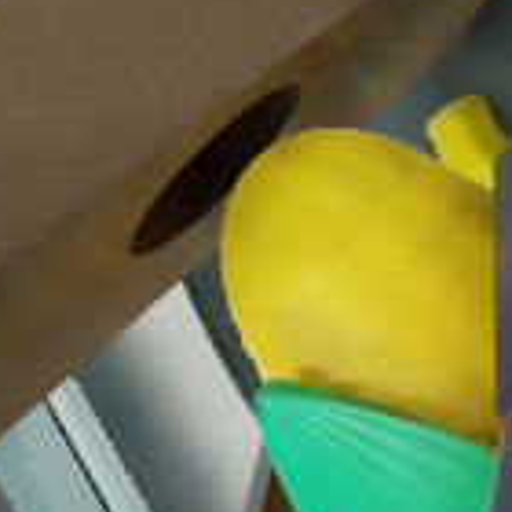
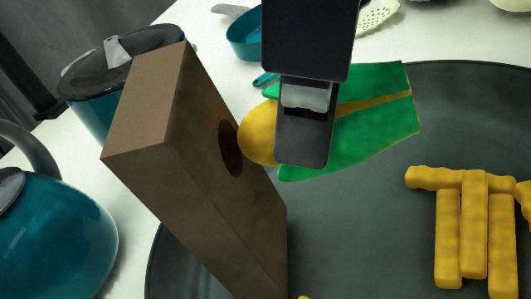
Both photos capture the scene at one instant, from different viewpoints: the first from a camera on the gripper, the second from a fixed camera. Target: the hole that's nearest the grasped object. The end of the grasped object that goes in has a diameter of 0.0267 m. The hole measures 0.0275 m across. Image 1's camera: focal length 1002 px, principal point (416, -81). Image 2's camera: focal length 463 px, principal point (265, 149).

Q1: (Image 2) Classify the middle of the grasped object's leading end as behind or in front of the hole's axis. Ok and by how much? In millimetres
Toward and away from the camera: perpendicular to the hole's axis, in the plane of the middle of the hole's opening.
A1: 4 mm behind
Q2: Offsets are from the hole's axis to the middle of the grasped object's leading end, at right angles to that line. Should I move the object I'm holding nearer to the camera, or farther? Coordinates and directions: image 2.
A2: I should move it nearer.
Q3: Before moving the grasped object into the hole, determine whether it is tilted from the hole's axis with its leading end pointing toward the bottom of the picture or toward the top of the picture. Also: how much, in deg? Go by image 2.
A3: 3.5° down
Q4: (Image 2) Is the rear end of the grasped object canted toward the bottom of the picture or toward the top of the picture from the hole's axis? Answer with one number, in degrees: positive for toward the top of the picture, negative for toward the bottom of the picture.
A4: 3.5
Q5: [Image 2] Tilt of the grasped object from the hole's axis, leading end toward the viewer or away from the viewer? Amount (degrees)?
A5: 0.4° toward
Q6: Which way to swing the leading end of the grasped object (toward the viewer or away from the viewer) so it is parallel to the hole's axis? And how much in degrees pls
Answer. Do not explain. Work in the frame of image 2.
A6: 0.4° away
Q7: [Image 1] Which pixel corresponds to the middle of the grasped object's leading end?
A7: (255, 163)
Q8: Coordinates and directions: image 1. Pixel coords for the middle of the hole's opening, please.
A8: (219, 169)
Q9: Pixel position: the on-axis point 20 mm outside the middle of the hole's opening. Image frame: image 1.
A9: (338, 288)
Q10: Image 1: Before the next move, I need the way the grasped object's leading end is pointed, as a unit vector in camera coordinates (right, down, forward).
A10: [-0.73, -0.61, 0.31]
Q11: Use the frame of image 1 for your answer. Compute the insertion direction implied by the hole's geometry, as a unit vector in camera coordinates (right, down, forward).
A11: [-0.73, -0.63, 0.25]
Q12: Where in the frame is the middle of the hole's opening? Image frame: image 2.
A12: (231, 148)
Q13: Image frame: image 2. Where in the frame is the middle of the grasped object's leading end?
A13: (239, 144)
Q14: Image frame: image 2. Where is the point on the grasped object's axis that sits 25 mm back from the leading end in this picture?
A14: (290, 128)
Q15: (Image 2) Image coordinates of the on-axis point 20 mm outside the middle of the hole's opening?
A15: (272, 138)
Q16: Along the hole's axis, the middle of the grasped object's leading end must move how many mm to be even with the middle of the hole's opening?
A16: 3 mm
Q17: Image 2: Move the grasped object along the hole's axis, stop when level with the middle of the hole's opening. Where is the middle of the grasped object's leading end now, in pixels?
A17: (233, 145)
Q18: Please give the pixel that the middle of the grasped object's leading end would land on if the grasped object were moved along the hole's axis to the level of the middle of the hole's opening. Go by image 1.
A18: (238, 145)
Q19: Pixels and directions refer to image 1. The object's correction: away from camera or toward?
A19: Away from the camera.
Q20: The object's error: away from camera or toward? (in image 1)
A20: Toward the camera.
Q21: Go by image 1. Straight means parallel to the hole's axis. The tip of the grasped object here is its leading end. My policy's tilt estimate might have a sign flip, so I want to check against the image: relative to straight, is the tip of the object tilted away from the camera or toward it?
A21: The tip is tilted away from the camera.
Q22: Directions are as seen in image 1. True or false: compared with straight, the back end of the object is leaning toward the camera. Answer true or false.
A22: true
